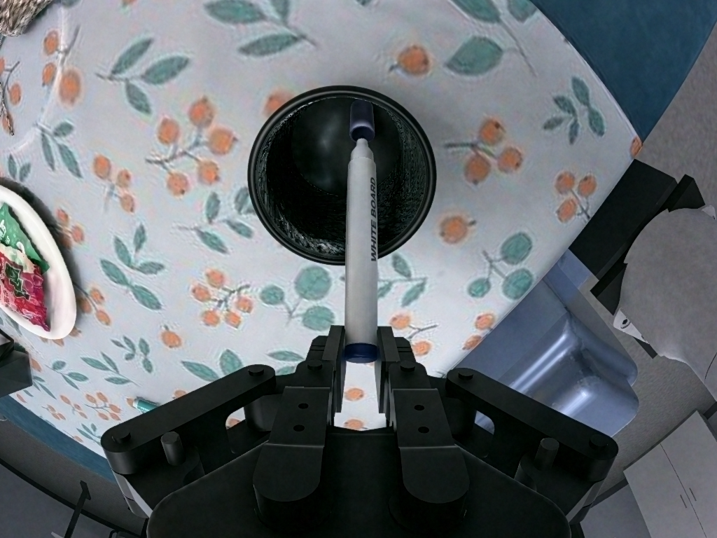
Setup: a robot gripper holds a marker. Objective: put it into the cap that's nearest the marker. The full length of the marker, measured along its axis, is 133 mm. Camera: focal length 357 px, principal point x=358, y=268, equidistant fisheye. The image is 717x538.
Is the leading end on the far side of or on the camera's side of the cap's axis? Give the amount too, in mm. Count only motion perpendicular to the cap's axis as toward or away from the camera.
7.3 mm to the camera's side

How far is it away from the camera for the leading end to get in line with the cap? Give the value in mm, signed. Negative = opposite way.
7.3

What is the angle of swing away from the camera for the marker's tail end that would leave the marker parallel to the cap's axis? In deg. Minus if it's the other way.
0.3

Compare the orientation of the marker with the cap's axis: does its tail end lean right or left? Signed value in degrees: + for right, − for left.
-0.8
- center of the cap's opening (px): x=362, y=135
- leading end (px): x=362, y=135
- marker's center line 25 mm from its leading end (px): x=362, y=165
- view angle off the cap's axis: 41.2°
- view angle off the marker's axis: 41.1°
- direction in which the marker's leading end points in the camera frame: [0.01, -0.89, 0.46]
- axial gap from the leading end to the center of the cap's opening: 9.1 mm
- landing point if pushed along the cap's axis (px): x=361, y=126
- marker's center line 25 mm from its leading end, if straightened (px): x=362, y=165
